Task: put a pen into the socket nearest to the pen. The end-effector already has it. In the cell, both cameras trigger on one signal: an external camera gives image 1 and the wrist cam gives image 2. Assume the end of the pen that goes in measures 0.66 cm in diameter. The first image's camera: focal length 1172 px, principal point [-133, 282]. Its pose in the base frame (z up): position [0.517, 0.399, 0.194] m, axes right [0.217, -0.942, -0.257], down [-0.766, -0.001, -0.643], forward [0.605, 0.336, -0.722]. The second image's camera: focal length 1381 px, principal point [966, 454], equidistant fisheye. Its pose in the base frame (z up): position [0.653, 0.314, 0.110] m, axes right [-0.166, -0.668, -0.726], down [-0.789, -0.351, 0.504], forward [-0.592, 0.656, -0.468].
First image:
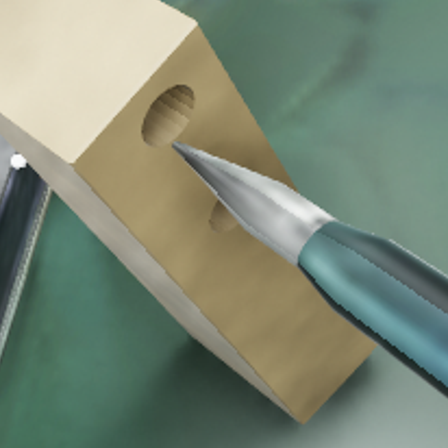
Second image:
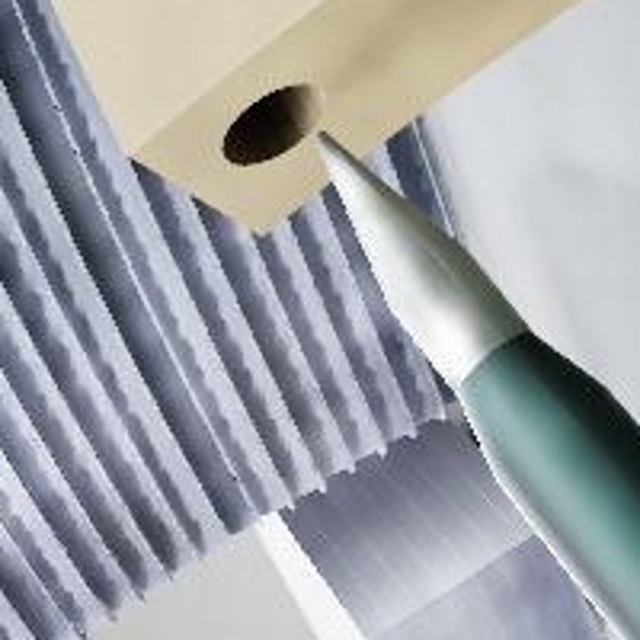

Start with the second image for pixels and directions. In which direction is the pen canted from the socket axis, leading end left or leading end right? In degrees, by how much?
left, 5°

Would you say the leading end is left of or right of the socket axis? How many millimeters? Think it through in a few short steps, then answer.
Leading end at [319, 135], socket at [274, 125]
Gap along the axis ≈ 1.9 mm
Pushed straight in, it lands at [308, 115]
Its miss has a component of 34.2 px right
Scale that way ≈ 13.82 px/mm
Offset = 34.2 / 13.82 = 2.5 mm
=> right, 2.5 mm

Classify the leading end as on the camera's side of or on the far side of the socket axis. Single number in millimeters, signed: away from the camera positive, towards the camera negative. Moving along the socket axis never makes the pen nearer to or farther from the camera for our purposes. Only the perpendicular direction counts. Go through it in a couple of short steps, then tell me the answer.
The second image: leading end at [319, 135], socket at [274, 125]
The first image: leading end at [174, 144], socket at [168, 116]
Let g be the gap along the axis, d the offset away from the second image's camera, and s the offset to the right in the second image
s ≈ 2.5 mm
In the second image it looks 2.4 mm out along the axis: 0.86 g + 0.51 d - 0.01 s = 2.4
In the first image it looks 2.4 mm across the axis (down is positive): 0.92 d + 0.39 s = 2.4
Solving: g = 1.9 mm, d = 1.5 mm
=> 1.5
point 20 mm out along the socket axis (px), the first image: [291, 195]
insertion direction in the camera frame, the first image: [-0.52, -0.54, 0.66]
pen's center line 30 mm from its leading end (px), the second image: [565, 449]
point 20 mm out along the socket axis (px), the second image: [407, 345]
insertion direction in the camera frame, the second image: [-0.59, -0.80, 0.05]
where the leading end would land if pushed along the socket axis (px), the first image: [164, 136]

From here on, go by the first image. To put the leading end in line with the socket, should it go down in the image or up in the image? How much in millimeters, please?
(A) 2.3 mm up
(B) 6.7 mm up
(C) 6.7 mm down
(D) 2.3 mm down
A

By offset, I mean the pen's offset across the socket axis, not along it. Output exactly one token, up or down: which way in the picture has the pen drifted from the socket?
down

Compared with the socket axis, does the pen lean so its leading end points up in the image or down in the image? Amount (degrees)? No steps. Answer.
up, 1°

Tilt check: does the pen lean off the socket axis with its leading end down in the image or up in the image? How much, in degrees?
up, 1°
